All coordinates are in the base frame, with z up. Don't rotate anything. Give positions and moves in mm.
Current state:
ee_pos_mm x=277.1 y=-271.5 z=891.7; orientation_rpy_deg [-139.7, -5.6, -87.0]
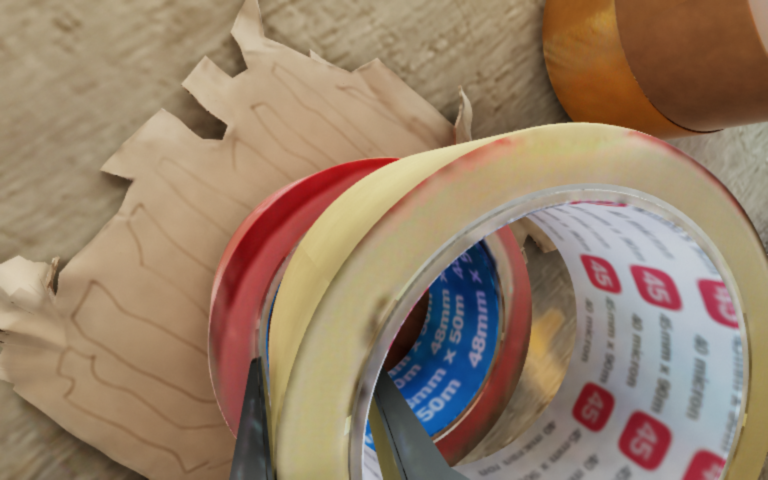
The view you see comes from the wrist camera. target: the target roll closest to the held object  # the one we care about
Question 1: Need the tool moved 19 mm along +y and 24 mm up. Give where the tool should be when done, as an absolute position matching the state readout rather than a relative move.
x=277.1 y=-252.5 z=915.7
